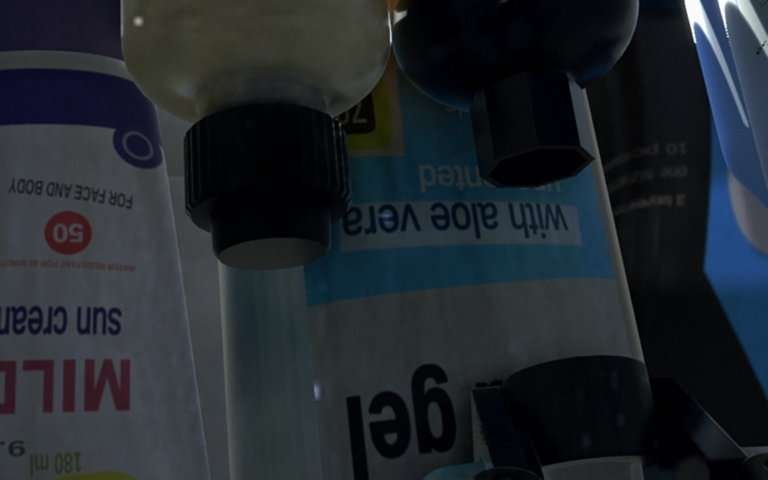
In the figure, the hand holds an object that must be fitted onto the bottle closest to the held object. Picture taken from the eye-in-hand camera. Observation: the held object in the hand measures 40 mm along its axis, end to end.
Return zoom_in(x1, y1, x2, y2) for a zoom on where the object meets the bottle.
zoom_in(280, 20, 740, 480)
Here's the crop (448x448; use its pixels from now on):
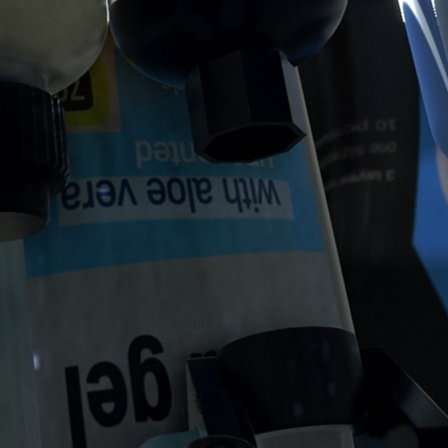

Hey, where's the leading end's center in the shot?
[284, 344]

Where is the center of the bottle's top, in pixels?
[250, 143]

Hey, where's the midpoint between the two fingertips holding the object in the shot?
[281, 399]

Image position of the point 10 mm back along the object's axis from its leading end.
[294, 397]

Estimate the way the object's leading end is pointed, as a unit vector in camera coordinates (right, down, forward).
[-0.08, -0.91, 0.40]

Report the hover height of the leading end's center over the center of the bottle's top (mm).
36.0 mm

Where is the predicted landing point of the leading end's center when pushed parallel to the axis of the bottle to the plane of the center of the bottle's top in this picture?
[254, 167]

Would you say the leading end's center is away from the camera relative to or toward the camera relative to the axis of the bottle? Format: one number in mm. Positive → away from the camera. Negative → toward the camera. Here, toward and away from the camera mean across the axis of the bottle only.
13.1

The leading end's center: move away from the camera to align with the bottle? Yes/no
No

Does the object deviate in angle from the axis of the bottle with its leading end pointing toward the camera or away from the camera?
Away
